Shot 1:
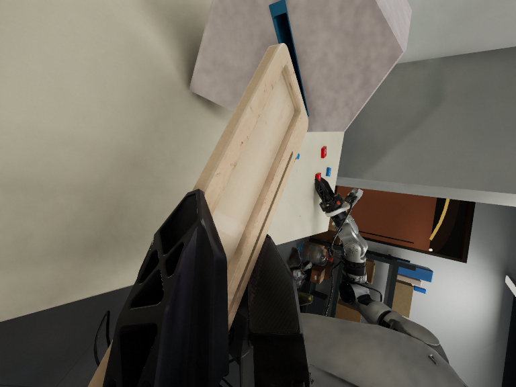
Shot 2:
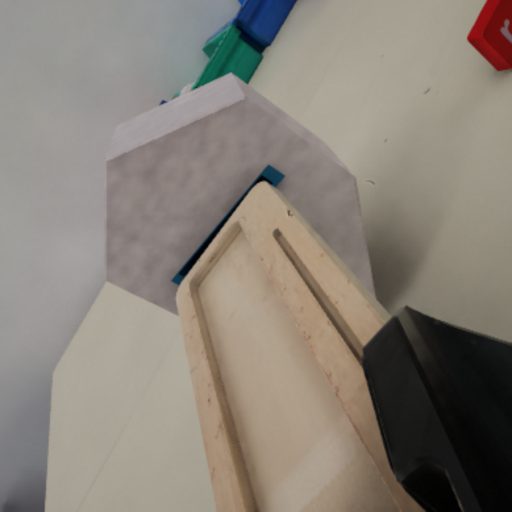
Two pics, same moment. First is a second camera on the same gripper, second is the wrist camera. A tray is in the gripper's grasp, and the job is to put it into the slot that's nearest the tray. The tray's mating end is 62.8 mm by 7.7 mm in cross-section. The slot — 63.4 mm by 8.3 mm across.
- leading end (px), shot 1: (294,89)
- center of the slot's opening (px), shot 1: (292,71)
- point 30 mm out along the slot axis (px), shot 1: (277,100)
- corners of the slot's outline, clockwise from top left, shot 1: (272,16), (286,12), (306,110), (297,111)
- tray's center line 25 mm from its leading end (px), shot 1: (280,119)
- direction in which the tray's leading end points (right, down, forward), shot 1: [0.38, -0.88, 0.27]
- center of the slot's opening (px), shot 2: (224,231)
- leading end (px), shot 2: (222,240)
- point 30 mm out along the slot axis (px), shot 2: (232,272)
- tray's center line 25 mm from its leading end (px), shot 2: (237,273)
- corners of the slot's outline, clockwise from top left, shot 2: (261,174), (276,184), (192,281), (178,274)
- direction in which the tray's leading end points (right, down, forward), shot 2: [-0.18, -0.40, 0.90]
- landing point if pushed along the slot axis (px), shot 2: (219,220)
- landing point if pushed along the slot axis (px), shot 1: (301,74)

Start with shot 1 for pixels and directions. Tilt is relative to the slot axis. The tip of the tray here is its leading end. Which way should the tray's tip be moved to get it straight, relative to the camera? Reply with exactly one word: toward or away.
away

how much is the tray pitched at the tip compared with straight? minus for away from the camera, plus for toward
+8°

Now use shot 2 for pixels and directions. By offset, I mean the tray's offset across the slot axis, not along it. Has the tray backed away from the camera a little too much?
No

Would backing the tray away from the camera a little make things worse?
No

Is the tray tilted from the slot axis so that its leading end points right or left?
left

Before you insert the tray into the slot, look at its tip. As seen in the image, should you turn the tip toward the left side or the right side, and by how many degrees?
The right side, 7 degrees
